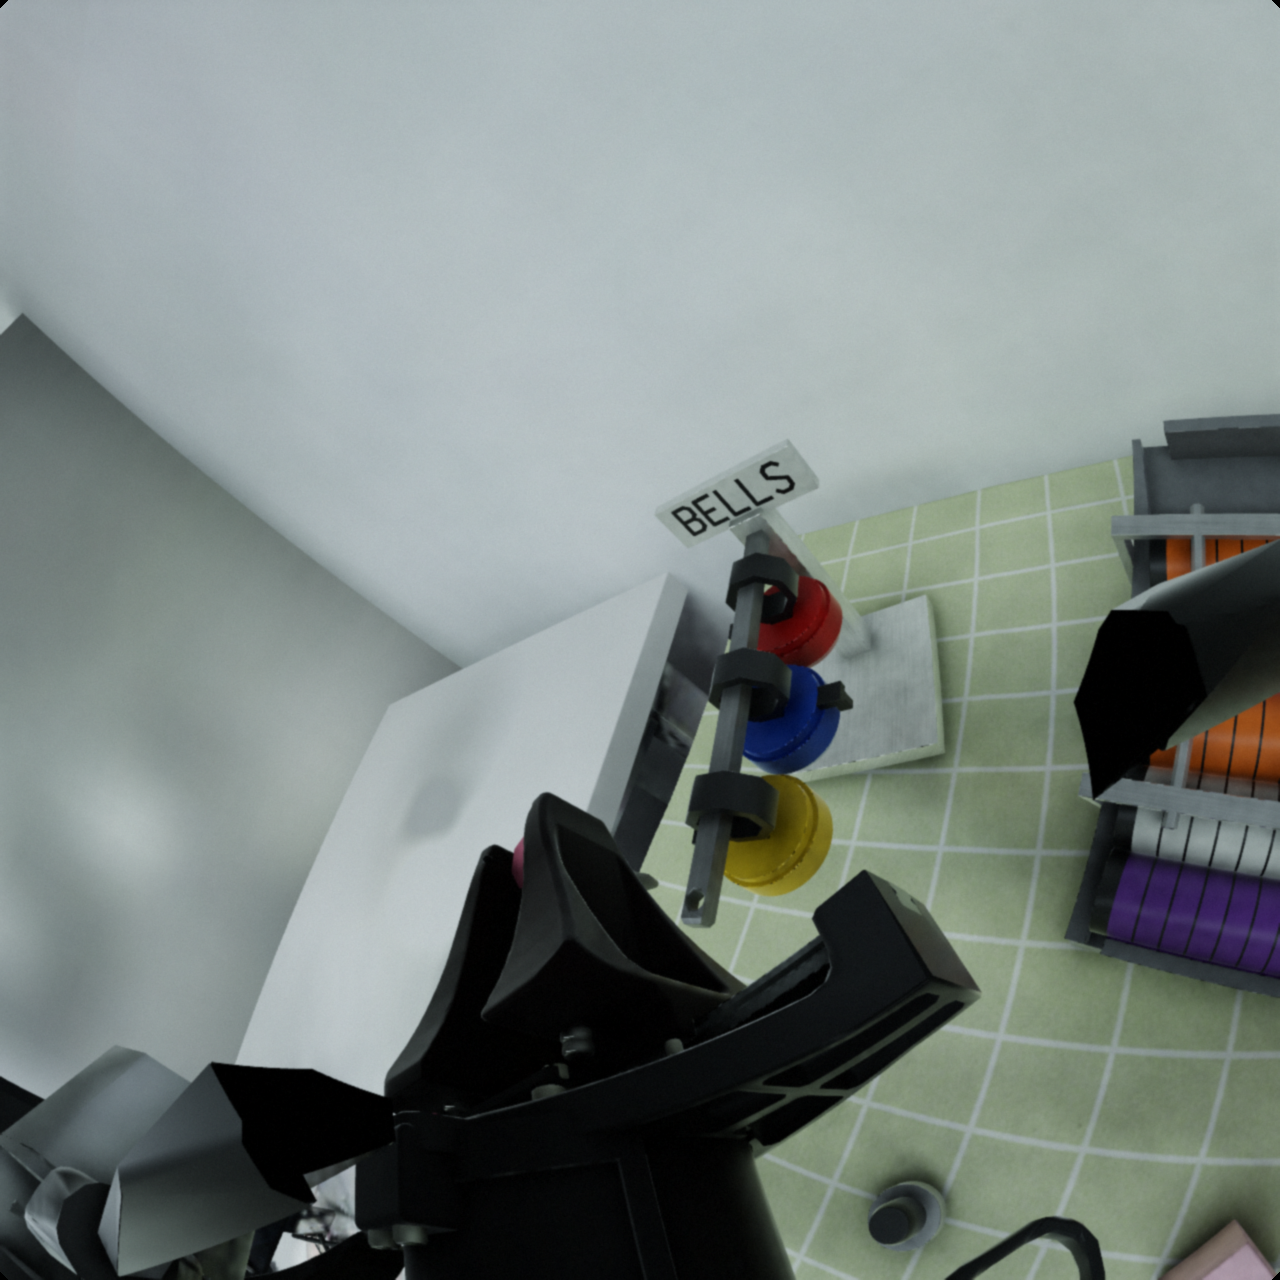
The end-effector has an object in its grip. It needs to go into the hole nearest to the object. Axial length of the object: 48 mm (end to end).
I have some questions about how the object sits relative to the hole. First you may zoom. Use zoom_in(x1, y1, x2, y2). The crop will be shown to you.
zoom_in(620, 860, 720, 960)
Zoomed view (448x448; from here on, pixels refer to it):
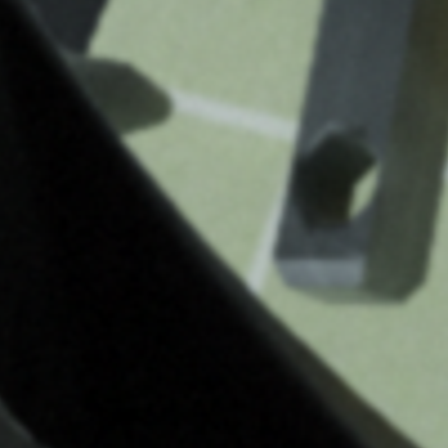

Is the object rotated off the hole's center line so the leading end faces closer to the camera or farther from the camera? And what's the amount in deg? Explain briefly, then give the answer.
If it were straight, the object would be seen about 46° from end-on
It's seen about 42° from end-on
Its back end leans 46 - 42 = 4° closer to the camera, so its leading end points farther from the camera
=> 4 degrees farther

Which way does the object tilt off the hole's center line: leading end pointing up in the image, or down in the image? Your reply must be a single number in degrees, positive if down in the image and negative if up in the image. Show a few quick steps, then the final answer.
Leading end at (163, 107)
10 mm back along its center line: (61, 90)
If it were straight, that would be at (64, 59)
The difference has a component of 29.2 px down in the image
At about 15.15 px/mm, that's 29.2 / 15.15 = 1.9 mm
Its back end leans asin(1.9 / 10) = 11° that way, so its leading end points up in the image
=> -11

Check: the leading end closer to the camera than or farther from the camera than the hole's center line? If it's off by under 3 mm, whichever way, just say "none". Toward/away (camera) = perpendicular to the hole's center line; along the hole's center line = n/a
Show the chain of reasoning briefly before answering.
Leading end at (163, 107), hole at (334, 177)
Gap along the axis ≈ 15.8 mm
Pushed straight in, it lands at (307, 175)
Its miss has a component of 25.2 px farther from the camera
Scale that way ≈ 10.38 px/mm
Offset = 25.2 / 10.38 = 2.4 mm
=> none
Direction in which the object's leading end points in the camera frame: [0.68, 0.38, 0.63]
